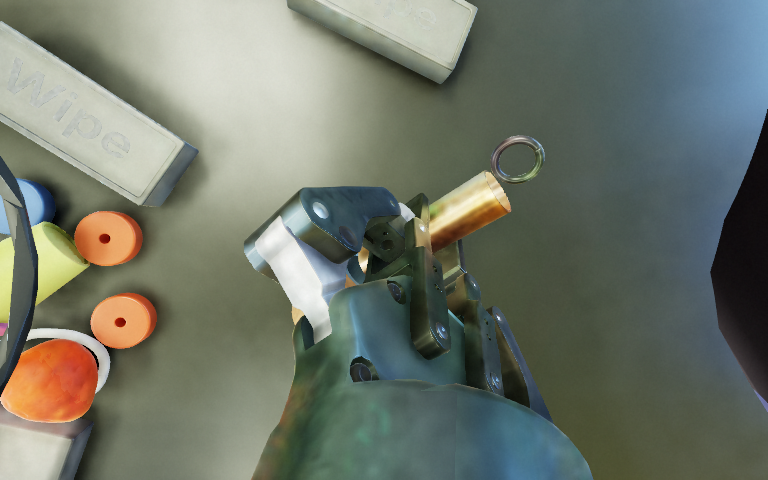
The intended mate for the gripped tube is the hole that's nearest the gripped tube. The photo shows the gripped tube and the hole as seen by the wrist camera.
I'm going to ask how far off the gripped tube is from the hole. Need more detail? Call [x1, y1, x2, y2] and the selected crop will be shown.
[320, 120, 530, 330]
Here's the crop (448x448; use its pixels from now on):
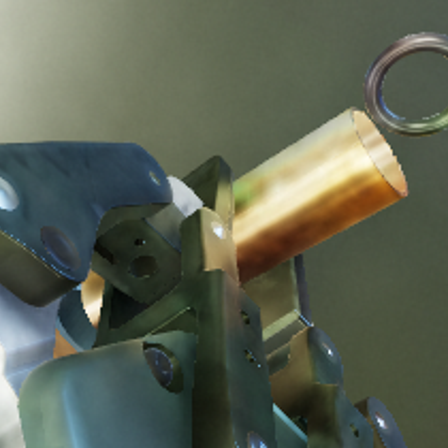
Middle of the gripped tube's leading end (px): x=111, y=308
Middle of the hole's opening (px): x=102, y=326
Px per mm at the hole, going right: 3.6
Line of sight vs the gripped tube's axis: 55.2°
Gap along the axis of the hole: 4.1 mm
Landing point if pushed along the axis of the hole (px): x=104, y=318
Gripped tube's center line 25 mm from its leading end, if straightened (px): x=160, y=242
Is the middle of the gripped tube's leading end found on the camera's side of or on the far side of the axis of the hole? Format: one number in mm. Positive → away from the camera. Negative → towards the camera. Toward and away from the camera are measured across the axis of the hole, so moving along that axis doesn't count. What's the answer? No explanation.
4.1
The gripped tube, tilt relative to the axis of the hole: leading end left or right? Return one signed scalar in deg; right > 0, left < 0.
-18.7
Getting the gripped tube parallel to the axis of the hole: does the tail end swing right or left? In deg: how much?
Left, 18.7°
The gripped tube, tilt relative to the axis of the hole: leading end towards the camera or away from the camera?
Away
